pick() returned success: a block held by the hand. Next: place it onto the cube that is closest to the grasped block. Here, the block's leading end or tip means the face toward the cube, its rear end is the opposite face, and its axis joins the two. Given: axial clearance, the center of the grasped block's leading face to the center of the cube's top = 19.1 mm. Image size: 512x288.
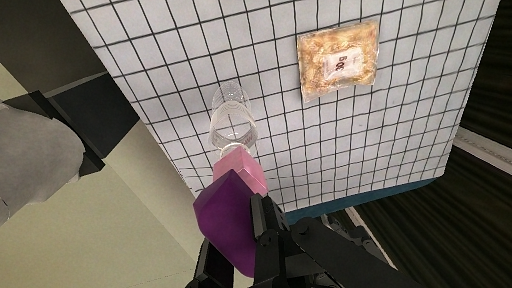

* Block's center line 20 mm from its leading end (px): (241, 228)
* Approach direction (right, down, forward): [-0.13, -0.53, 0.84]
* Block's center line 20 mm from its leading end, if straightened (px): (245, 235)
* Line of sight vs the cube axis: 46°
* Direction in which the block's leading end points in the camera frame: [-0.02, -0.24, 0.97]
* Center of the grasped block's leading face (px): (243, 210)
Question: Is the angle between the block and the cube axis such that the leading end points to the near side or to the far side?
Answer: Far side
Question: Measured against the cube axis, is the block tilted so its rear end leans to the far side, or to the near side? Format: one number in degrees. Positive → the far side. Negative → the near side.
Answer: -18
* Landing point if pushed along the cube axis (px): (241, 191)
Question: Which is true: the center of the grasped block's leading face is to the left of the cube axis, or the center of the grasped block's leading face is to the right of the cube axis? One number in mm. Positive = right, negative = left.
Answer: -0.1
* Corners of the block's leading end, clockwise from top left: (199, 192), (232, 167), (284, 227), (252, 249)
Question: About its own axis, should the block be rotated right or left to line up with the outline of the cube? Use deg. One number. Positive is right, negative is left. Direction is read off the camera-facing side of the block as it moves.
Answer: -1
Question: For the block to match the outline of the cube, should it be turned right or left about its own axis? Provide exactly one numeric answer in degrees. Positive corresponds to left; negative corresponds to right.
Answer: +1
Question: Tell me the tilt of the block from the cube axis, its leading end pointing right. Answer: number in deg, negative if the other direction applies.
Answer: +6
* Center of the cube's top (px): (241, 191)
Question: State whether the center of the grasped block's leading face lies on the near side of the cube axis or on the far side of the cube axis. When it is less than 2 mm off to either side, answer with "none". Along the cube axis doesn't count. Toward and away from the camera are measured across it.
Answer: none
